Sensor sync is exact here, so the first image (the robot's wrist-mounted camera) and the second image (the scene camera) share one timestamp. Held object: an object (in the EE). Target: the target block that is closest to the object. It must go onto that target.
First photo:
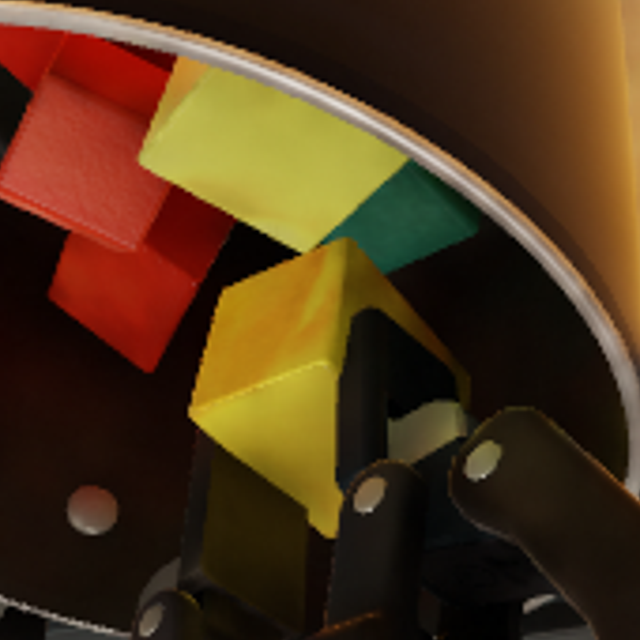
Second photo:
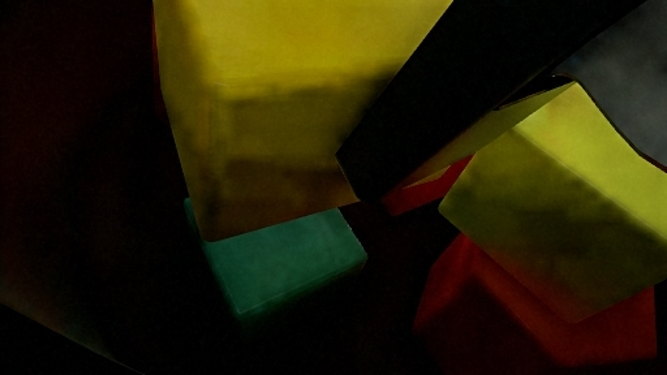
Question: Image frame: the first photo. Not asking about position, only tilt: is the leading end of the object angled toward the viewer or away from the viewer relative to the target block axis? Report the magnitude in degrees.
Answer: 6 degrees away

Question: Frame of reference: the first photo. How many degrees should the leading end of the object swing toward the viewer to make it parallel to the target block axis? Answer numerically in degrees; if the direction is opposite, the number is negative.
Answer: 6

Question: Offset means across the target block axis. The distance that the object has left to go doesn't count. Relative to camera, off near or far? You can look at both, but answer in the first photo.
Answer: Near

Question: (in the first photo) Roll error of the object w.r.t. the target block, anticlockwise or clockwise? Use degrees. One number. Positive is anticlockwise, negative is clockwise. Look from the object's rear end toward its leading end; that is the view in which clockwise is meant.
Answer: -5

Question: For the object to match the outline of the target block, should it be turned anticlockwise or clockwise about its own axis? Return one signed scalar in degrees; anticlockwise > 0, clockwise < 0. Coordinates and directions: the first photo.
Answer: 5

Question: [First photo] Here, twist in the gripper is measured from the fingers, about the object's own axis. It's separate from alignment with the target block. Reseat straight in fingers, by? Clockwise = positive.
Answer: -7°
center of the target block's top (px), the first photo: (371, 215)
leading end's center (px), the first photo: (348, 333)
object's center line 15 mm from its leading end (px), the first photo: (338, 396)
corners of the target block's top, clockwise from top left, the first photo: (260, 197), (381, 133), (481, 234), (361, 287)
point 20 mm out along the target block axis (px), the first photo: (357, 292)
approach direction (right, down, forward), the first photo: [0.13, -0.80, 0.58]
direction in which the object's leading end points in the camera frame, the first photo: [0.10, -0.74, 0.66]
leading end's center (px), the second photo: (304, 136)
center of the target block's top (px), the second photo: (276, 227)
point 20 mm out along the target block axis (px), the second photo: (283, 174)
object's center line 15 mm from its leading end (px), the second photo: (327, 68)
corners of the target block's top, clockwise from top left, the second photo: (180, 196), (306, 154), (372, 257), (236, 322)
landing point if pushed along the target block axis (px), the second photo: (287, 230)
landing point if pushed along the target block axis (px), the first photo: (372, 206)

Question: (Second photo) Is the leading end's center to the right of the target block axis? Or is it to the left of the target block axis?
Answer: right
